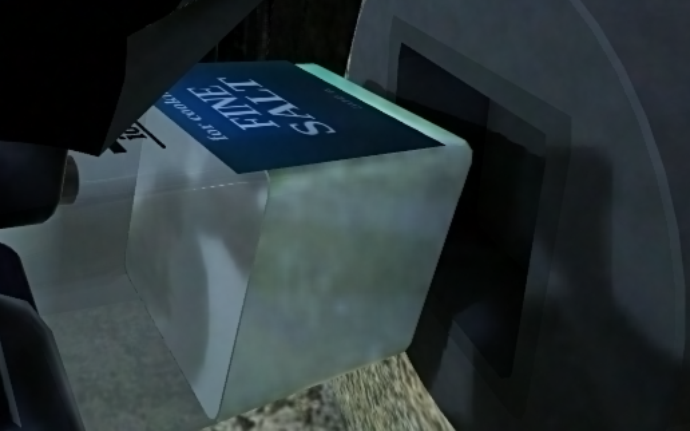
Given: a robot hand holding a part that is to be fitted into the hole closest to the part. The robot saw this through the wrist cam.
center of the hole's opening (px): [449, 199]
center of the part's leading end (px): [358, 198]
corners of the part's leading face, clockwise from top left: [313, 61], [481, 144], [409, 354], [273, 236]
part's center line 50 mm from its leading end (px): [239, 220]
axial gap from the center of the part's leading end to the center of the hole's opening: 21.6 mm
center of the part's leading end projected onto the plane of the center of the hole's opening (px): [418, 189]

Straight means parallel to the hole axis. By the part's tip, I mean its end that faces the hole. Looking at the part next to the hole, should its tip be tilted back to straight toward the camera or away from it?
Its tip should be tilted back toward the camera.

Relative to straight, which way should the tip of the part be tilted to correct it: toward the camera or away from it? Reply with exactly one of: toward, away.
toward

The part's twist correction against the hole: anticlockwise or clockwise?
The twist correction is anticlockwise.

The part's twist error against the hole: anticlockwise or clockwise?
The twist error is clockwise.

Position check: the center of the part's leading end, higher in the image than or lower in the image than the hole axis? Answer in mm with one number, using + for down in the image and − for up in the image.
-4.8

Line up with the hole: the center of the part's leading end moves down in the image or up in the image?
down

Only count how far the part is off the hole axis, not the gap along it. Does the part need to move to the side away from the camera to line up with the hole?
No

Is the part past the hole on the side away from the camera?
Yes
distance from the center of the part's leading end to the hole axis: 20.3 mm
